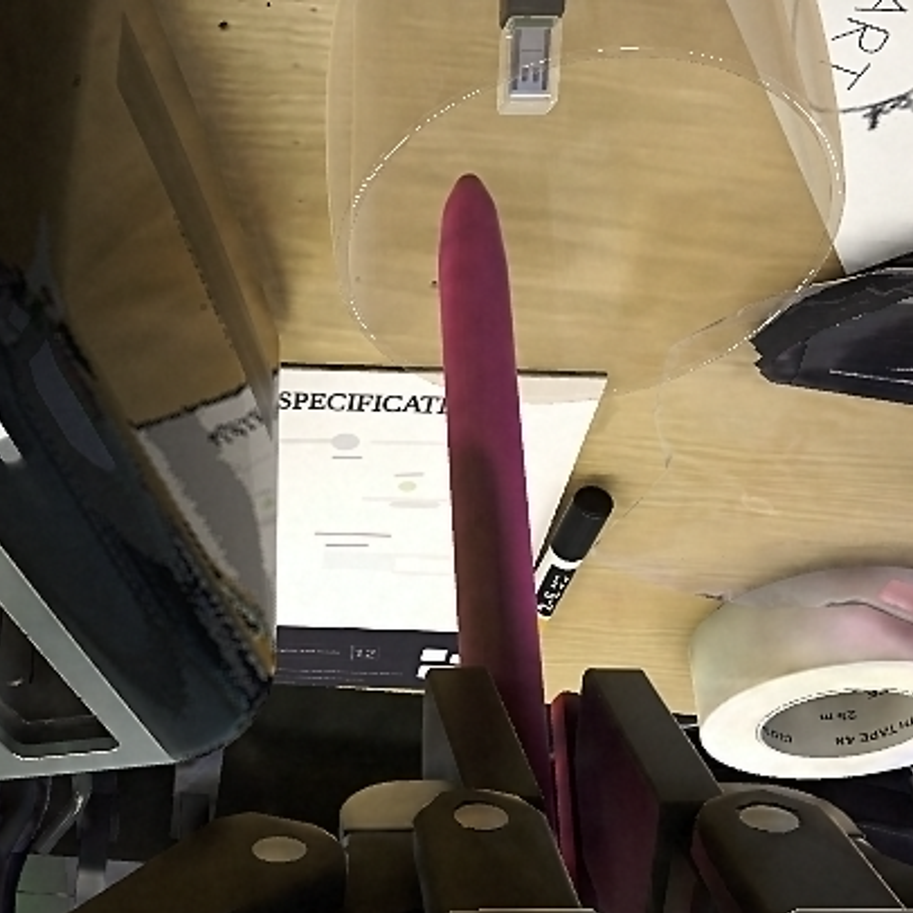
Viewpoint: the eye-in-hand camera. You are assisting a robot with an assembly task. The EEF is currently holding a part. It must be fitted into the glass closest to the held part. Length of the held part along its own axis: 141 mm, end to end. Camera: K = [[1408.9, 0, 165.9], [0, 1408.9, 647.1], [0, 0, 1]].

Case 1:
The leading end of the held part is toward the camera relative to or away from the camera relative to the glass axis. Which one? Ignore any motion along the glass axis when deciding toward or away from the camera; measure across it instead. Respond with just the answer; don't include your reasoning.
toward
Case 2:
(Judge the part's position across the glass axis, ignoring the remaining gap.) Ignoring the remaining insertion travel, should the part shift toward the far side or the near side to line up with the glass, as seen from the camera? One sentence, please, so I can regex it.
It should shift toward the far side.
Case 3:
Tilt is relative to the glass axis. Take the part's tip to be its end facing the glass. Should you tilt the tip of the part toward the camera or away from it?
away
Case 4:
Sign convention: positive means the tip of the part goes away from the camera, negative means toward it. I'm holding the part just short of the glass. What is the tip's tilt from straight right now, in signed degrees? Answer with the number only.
-2
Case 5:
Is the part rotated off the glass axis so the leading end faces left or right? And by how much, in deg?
0 degrees
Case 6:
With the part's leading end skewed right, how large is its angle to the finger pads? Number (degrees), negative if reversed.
0
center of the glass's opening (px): (580, 253)
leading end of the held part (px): (468, 176)
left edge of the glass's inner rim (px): (350, 288)
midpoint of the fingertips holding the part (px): (529, 742)
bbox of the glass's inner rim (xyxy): [348, 60, 831, 397]
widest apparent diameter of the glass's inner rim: 492 px
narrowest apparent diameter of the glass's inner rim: 325 px
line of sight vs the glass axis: 47 degrees
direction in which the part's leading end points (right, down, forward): [0.04, -0.89, 0.45]
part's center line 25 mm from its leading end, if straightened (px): (475, 302)
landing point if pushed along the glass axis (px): (468, 175)
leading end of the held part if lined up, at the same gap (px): (580, 254)
